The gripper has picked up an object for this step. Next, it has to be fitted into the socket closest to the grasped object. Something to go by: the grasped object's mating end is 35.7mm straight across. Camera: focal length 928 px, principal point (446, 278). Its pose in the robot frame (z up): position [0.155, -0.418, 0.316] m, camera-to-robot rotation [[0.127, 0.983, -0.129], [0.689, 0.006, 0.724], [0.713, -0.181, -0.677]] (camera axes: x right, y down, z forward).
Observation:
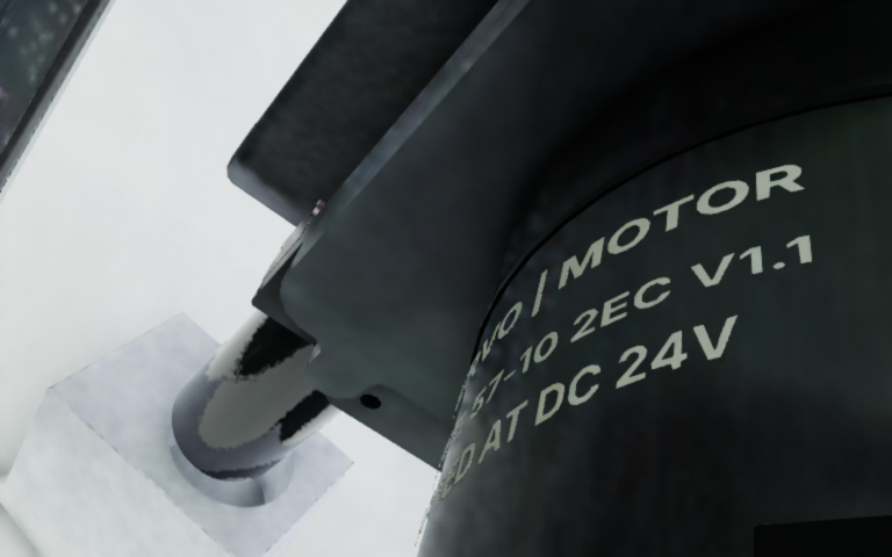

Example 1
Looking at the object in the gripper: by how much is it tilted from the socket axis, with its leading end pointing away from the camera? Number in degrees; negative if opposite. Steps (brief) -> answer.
Leading end at (227, 426)
30 mm back along its center line: (271, 386)
If it were straight, that would be at (267, 361)
The difference has a component of 16.6 px towards the camera
At about 2.46 px/mm, that's 16.6 / 2.46 = 6.7 mm
Its back end leans asin(6.7 / 30) = 13° that way, so its leading end points away from the camera
=> +13

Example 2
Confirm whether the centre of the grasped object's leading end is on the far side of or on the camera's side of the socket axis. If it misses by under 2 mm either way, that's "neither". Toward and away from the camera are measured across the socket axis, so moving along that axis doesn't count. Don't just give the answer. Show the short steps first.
Leading end at (227, 426), socket at (233, 450)
Gap along the axis ≈ 6.5 mm
Pushed straight in, it lands at (219, 439)
Its miss has a component of 2.1 px away from the camera
Scale that way ≈ 2.53 px/mm
Offset = 2.1 / 2.53 = 0.8 mm
=> neither

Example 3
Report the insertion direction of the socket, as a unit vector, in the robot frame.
[0.55, 0.04, -0.83]

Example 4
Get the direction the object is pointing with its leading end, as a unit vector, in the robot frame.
[0.31, 0.11, -0.95]

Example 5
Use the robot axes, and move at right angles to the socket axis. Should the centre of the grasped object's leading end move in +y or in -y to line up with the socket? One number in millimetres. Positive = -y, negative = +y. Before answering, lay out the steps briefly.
Move right ≈ 5.4 mm, along [0.61, 0.66, 0.43]
Move away from the camera ≈ -0.8 mm, along [-0.57, 0.75, -0.34]
y: 5.4 × 0.66 + -0.8 × 0.75 = 3.0 mm
=> -3.0

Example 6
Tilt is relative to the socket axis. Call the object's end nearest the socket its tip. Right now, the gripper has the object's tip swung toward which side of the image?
Left

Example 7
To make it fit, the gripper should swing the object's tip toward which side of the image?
Right
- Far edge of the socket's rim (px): (258, 410)
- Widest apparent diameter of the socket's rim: 132 px
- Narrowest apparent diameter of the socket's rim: 100 px
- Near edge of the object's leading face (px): (195, 471)
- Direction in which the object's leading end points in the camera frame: [-0.56, 0.48, 0.68]
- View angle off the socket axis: 43 degrees
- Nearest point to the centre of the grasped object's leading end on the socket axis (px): (241, 437)
